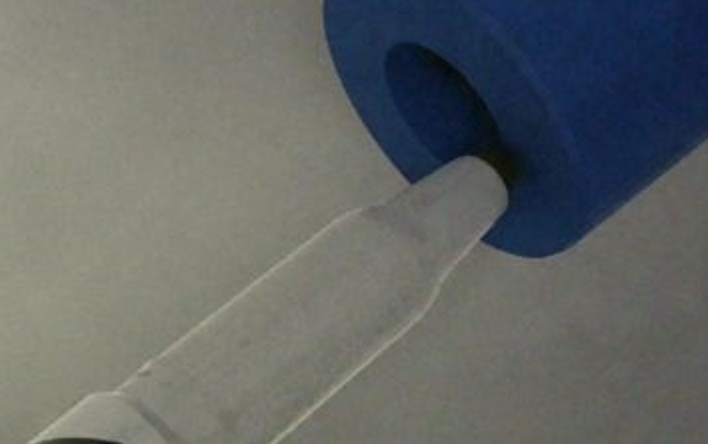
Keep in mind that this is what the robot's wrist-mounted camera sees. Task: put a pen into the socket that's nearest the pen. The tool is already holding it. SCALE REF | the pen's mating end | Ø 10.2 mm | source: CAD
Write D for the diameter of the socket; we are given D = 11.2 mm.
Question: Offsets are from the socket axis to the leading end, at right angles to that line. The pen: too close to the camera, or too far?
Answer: Too close
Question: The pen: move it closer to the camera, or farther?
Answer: Farther
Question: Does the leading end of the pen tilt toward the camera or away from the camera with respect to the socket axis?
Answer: away
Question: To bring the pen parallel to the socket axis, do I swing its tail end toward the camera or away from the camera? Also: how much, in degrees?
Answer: 8 degrees away
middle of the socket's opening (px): (443, 113)
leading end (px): (508, 162)
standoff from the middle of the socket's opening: 0.1 mm
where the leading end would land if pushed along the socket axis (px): (509, 161)
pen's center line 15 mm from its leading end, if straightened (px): (328, 302)
